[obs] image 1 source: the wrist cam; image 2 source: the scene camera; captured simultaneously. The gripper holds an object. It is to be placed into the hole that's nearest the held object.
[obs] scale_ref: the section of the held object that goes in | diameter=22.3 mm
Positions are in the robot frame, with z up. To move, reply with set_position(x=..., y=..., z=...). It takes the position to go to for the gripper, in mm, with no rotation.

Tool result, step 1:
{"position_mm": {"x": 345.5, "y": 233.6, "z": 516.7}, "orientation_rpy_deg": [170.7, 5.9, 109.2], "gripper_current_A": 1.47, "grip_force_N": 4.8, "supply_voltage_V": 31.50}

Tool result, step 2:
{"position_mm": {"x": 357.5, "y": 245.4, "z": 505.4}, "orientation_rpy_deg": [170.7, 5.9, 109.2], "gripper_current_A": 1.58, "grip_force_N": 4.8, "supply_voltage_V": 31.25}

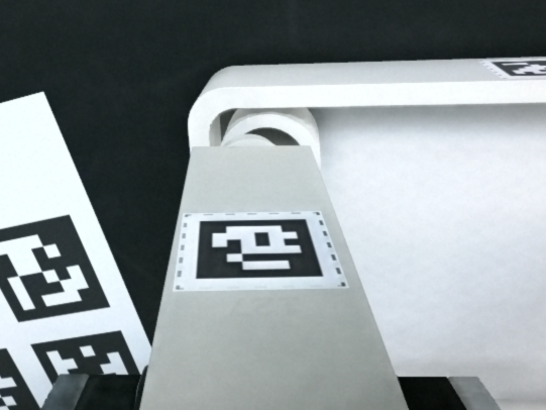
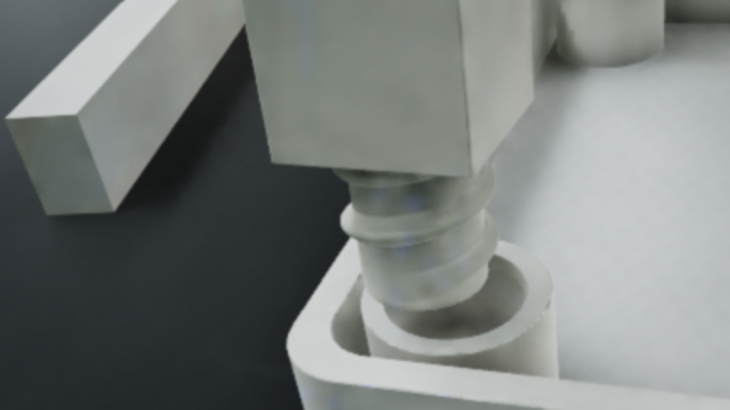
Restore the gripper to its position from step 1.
set_position(x=345.5, y=233.6, z=516.7)

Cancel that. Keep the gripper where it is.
set_position(x=357.5, y=245.4, z=505.4)

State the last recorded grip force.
4.8 N
